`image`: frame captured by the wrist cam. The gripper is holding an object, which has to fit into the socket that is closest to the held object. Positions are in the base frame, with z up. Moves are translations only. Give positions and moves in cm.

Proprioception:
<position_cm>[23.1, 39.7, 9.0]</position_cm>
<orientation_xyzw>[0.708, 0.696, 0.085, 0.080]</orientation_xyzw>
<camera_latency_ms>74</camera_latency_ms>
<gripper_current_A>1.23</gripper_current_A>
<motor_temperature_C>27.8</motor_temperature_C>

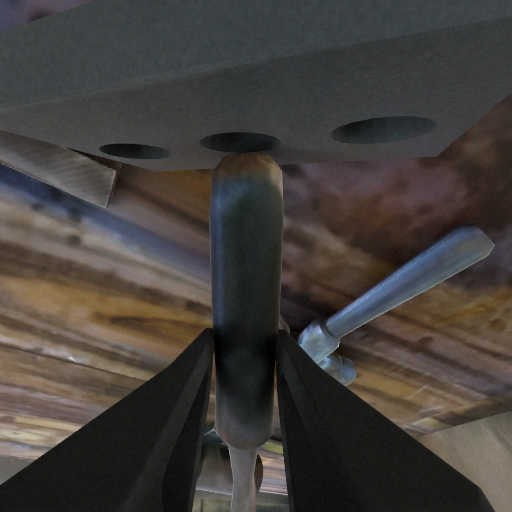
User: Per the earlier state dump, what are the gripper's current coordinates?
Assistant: [23.1, 39.7, 9.0]
